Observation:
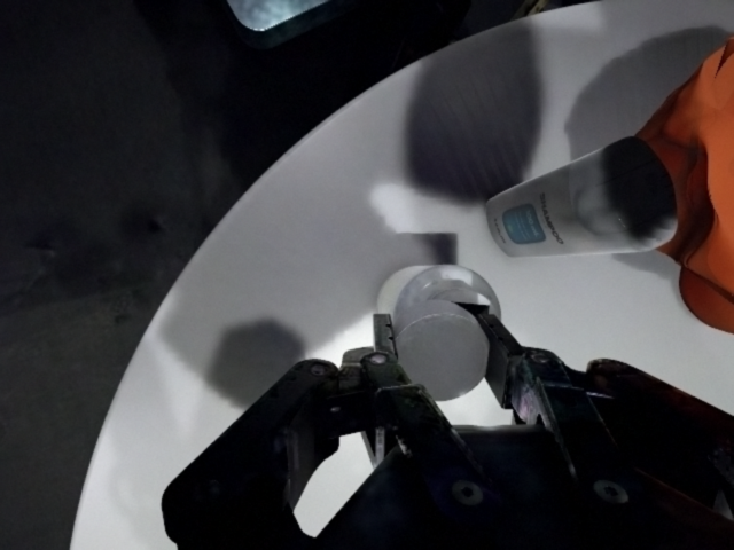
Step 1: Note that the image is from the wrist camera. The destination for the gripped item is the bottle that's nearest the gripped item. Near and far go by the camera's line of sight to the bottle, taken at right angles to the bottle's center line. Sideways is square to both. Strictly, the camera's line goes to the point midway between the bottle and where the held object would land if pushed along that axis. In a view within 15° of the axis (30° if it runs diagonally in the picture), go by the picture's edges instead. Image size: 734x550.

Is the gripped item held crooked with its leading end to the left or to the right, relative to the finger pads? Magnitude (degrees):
0°
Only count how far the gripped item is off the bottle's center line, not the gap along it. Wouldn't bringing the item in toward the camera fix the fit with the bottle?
No
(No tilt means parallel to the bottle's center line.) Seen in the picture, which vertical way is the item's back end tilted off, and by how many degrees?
Down, 20°
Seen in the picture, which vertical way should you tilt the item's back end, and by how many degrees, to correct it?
Up, 20°
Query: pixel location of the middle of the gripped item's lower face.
[433, 338]
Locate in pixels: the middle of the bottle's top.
[464, 326]
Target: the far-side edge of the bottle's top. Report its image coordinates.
[495, 342]
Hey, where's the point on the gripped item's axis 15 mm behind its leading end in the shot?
[439, 358]
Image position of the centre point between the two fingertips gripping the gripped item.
[431, 334]
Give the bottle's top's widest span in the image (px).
72 px
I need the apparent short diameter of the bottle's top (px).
69 px
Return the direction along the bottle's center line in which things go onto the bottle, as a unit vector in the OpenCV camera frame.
[-0.10, -0.01, 0.99]
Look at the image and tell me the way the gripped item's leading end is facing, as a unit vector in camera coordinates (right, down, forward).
[-0.02, -0.35, 0.94]
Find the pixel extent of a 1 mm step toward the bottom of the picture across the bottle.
2.2
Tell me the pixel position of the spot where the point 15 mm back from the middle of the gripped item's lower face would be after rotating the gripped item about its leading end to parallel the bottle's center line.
[443, 345]
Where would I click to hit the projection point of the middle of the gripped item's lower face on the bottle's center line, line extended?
[470, 328]
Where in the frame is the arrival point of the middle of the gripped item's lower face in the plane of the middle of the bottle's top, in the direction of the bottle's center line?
[429, 336]
